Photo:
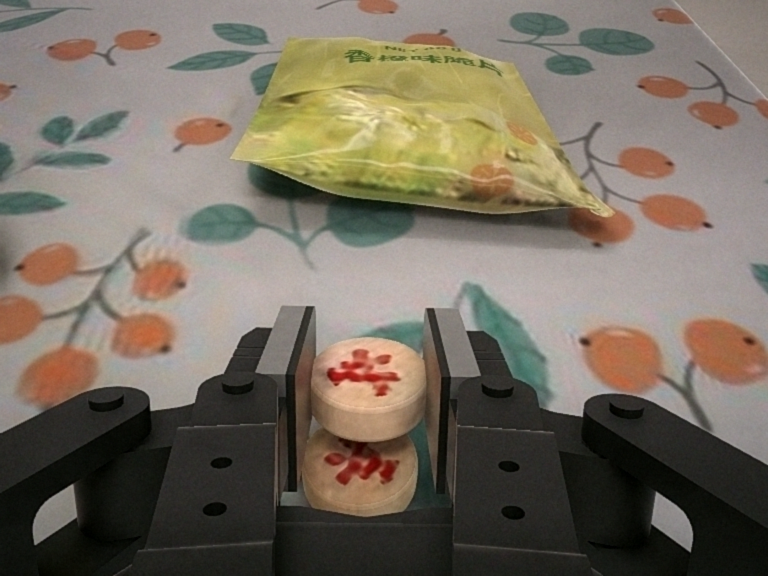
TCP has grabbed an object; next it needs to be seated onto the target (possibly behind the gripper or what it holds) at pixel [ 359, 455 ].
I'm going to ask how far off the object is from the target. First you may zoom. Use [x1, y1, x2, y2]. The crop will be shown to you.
[220, 330, 460, 570]
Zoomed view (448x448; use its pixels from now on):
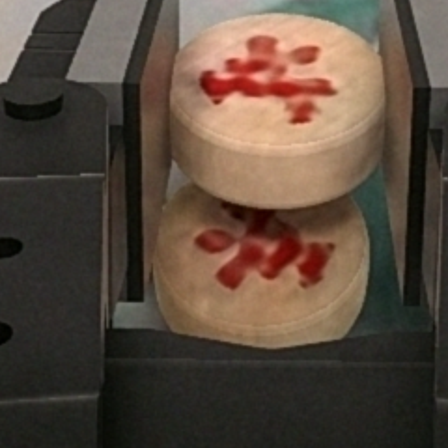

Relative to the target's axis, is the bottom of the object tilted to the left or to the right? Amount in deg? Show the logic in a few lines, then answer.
Bottom at x=277, y=140
10 mm back along its center line: x=278, y=68
If it were straight, that would be at x=277, y=77
The difference has a component of 0.7 px to the right
At about 9.22 px/mm, that's 0.7 / 9.22 = 0.1 mm
Its tail end leans asin(0.1 / 10) = 1° that way, so its bottom points to the left
So: Left, 1°

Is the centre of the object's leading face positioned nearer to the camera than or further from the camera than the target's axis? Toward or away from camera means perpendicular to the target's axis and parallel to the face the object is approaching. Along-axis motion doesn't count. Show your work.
Bottom at x=277, y=140, target at x=260, y=234
Gap along the axis ≈ 9.6 mm
Pushed straight on, it lands at x=277, y=195
Its miss has a component of 38.2 px further from the camera
Scale that way ≈ 6.9 px/mm
Offset = 38.2 / 6.9 = 5.5 mm
So: Further

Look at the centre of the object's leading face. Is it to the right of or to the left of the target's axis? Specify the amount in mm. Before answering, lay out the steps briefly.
Bottom at x=277, y=140, target at x=260, y=234
Gap along the axis ≈ 9.6 mm
Pushed straight on, it lands at x=277, y=195
Its miss has a component of 16.7 px to the right
Scale that way ≈ 8.68 px/mm
Offset = 16.7 / 8.68 = 1.9 mm
So: Right, 1.9 mm

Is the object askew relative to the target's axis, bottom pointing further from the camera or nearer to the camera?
Nearer
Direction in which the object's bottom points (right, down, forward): [-0.02, 0.86, 0.51]
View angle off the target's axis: 38°
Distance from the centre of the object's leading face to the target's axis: 5.9 mm
